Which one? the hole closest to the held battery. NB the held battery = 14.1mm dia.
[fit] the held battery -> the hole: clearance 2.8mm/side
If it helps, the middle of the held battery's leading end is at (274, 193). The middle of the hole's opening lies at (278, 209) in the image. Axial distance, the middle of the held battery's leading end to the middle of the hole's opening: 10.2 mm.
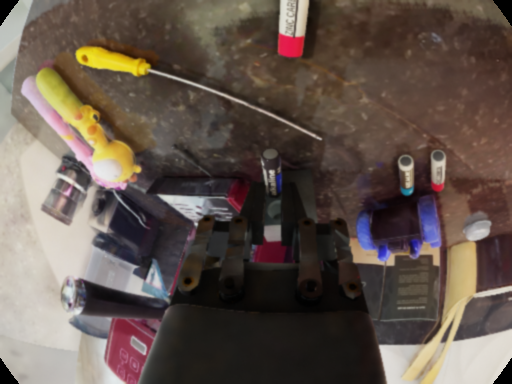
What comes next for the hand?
Swing the held battery's back end 4 deg left and 4 deg to the near side, pivoting on its leading end. Shift the held battery 0.0120 m to the near side. Then slide it straight in.

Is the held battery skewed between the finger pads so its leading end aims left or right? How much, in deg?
right, 4 deg
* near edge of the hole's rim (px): (280, 219)
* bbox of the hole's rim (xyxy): [267, 200, 288, 219]
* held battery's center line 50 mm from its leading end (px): (270, 153)
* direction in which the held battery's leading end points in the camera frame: [0.13, 0.57, 0.81]
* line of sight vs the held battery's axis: 34 deg
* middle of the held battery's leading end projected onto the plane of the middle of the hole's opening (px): (275, 198)
